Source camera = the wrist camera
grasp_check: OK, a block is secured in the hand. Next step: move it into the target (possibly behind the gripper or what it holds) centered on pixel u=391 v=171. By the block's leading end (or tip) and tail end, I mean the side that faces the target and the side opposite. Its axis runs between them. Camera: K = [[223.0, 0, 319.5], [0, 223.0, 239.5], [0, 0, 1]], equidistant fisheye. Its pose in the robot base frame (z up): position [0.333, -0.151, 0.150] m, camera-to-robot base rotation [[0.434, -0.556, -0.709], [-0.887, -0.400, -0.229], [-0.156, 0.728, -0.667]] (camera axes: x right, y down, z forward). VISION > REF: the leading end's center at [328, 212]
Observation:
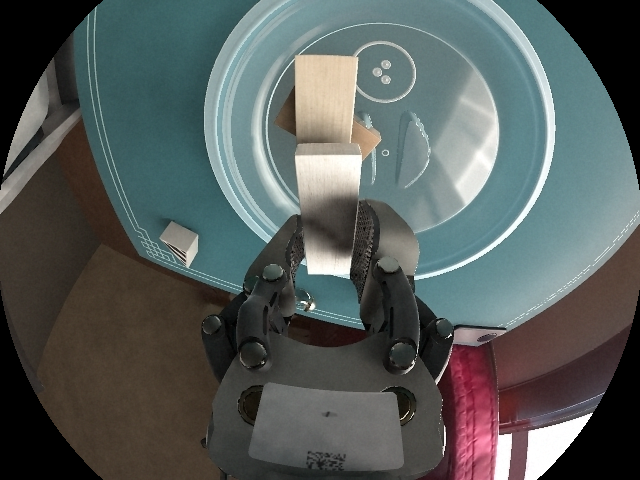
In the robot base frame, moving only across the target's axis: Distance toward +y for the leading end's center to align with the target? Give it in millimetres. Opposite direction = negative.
-18.1

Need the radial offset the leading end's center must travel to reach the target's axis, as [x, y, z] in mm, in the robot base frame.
[39.6, -18.1, 0.0]

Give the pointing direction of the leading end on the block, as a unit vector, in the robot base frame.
[-0.06, 0.11, -0.99]

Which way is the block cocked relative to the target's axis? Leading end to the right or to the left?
Left

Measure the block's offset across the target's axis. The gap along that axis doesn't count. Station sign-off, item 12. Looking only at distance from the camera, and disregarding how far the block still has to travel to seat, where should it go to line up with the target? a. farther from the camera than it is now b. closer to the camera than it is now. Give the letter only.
b

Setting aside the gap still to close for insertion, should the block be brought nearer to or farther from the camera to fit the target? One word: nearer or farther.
nearer

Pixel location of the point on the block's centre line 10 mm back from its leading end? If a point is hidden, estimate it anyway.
[328, 223]

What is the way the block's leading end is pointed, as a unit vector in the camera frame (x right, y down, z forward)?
[0.03, -0.73, 0.68]

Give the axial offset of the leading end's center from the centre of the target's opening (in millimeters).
9.7 mm

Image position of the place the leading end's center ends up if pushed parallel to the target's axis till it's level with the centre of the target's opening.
[330, 203]
